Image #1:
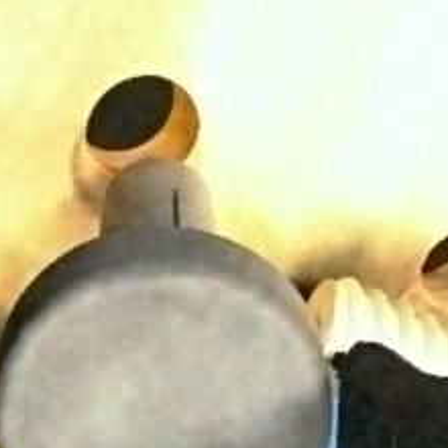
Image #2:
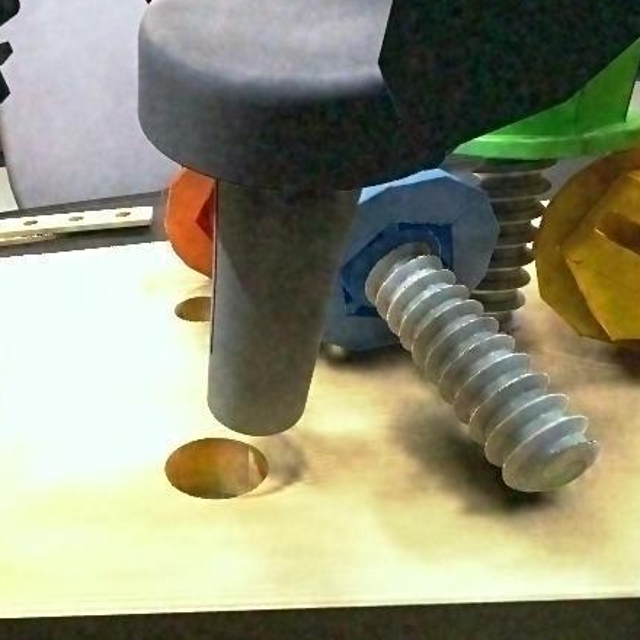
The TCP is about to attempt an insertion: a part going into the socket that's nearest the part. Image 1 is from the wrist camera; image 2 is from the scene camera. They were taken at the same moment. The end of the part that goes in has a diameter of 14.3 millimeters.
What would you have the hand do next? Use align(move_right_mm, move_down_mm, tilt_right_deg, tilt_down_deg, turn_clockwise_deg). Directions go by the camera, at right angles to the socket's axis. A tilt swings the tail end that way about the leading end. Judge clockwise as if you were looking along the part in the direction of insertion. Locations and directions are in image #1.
align(0.7, -6.7, 15, 3, 0)
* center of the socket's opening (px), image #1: (142, 130)
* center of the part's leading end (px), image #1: (157, 207)
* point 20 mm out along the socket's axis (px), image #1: (186, 191)
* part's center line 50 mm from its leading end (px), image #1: (161, 400)
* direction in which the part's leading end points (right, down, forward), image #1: [0.02, -0.33, 0.94]
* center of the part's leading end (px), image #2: (255, 401)
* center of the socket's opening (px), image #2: (215, 466)
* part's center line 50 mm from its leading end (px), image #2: (304, 58)
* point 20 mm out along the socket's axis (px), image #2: (210, 351)
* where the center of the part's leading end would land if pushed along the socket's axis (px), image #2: (255, 454)
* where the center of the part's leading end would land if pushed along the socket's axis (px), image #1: (137, 177)

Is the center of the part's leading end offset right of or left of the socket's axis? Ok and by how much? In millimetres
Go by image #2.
right, 6.0 mm

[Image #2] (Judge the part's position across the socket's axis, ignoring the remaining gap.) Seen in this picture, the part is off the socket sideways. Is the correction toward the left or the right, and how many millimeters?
Toward the left, 6.0 mm
